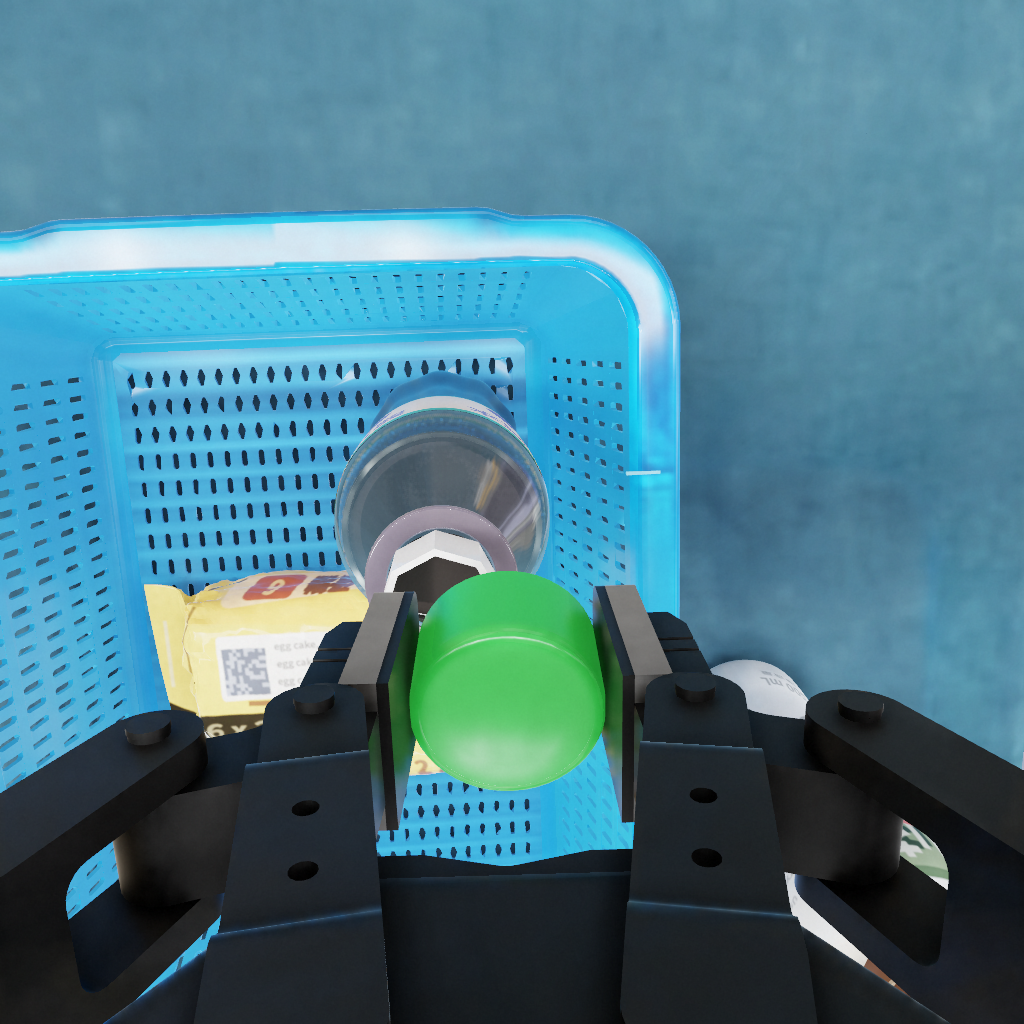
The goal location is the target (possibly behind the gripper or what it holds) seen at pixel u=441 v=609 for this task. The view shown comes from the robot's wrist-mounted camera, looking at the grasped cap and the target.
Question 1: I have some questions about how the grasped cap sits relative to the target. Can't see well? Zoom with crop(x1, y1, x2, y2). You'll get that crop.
crop(370, 400, 770, 800)
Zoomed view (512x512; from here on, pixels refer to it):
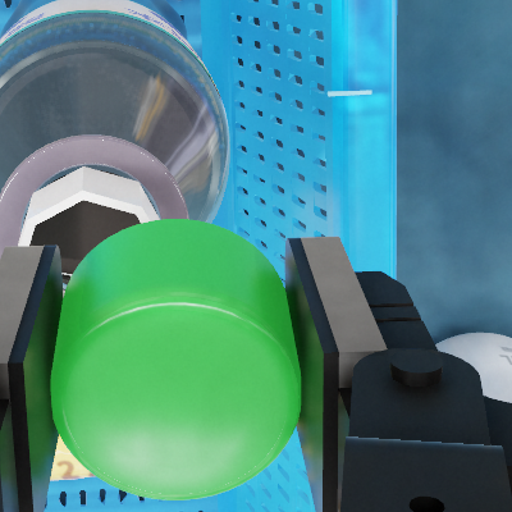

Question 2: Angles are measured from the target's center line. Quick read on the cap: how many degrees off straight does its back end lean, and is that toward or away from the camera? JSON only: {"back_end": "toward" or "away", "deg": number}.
{"back_end": "away", "deg": 11}

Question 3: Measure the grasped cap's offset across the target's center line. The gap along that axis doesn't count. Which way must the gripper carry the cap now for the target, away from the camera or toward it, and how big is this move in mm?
Away from the camera, 1.6 mm.

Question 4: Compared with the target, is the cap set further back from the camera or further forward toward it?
Further forward

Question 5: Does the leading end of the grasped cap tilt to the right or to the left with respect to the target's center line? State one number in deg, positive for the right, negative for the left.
+4
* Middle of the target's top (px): [91, 268]
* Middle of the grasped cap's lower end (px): [175, 320]
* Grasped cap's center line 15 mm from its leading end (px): [176, 385]
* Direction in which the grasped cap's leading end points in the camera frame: [-0.01, -0.40, 0.92]
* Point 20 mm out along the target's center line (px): [90, 313]
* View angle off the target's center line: 19 degrees
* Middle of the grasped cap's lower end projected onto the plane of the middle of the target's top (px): [163, 252]
